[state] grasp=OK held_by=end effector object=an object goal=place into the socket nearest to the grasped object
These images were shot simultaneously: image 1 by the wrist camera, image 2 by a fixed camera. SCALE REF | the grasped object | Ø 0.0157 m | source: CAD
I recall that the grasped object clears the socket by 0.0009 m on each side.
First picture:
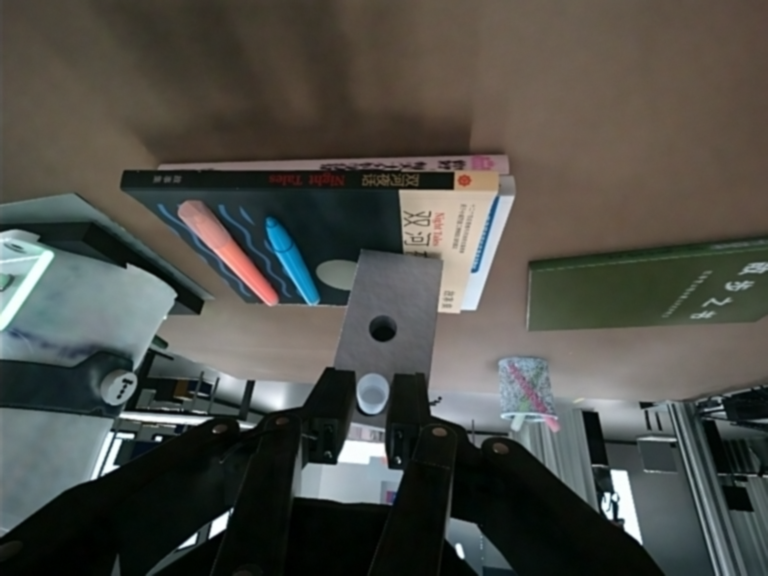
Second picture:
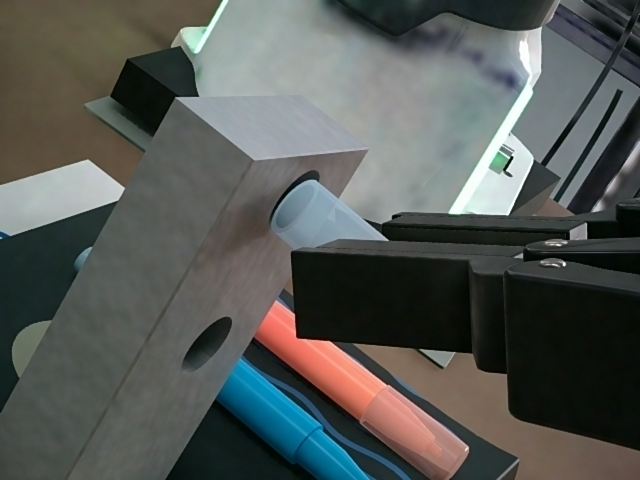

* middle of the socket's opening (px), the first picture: [369, 399]
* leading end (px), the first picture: [372, 399]
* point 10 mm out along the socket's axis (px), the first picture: [367, 396]
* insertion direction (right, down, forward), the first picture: [0.03, 0.45, 0.89]
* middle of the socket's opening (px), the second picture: [294, 200]
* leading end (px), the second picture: [295, 206]
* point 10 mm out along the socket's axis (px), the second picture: [326, 226]
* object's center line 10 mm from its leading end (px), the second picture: [325, 232]
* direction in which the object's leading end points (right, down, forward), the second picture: [-0.70, -0.60, 0.38]
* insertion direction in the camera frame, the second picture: [-0.74, -0.59, 0.32]
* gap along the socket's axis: 2 mm
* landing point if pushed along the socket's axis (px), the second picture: [290, 202]
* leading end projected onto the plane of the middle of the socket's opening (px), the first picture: [372, 399]

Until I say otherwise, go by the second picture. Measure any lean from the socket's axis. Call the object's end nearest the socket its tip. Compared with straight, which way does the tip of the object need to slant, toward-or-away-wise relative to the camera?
Toward the camera

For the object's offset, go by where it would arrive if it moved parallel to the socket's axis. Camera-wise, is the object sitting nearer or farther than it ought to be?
nearer

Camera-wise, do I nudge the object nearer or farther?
farther
